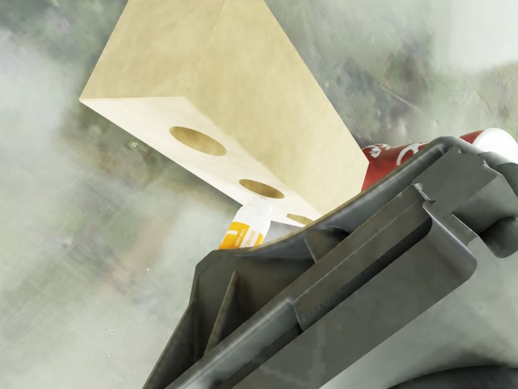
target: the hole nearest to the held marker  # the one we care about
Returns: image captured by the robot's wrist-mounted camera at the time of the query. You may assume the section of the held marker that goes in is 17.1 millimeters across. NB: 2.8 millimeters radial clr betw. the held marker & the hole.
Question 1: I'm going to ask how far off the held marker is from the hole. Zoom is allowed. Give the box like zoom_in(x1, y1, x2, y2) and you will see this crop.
zoom_in(190, 150, 300, 260)
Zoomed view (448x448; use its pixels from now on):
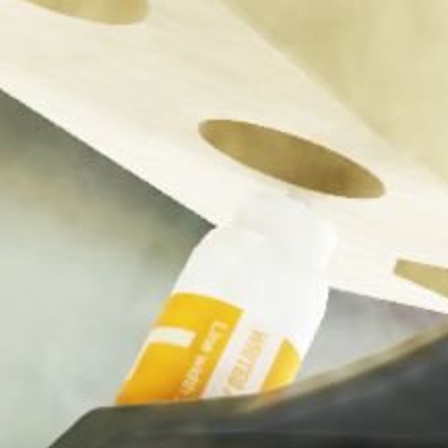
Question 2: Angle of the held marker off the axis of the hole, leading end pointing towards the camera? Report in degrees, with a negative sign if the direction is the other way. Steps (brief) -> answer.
If it were straight, the held marker would be seen about 77° from end-on
It's seen about 65° from end-on
Its tail end leans 77 - 65 = 12° nearer to the camera, so its leading end points further from the camera
Final answer: -12
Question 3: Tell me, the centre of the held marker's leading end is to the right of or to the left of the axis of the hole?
Right
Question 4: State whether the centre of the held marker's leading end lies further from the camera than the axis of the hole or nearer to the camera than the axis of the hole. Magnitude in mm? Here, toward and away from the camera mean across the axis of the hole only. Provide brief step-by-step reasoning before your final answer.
Leading end at (303, 193), hole at (291, 160)
Gap along the axis ≈ 0.8 mm
Pushed straight in, it lands at (305, 187)
Its miss has a component of 20.2 px further from the camera
Scale that way ≈ 1.95 px/mm
Offset = 20.2 / 1.95 = 10.4 mm
Final answer: Further, 10.4 mm
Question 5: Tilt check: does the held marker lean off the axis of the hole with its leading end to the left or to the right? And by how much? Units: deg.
Right, 7°
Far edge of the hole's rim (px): (284, 181)
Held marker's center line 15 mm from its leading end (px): (251, 297)
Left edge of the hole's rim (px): (197, 127)
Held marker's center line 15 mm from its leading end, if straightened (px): (262, 309)
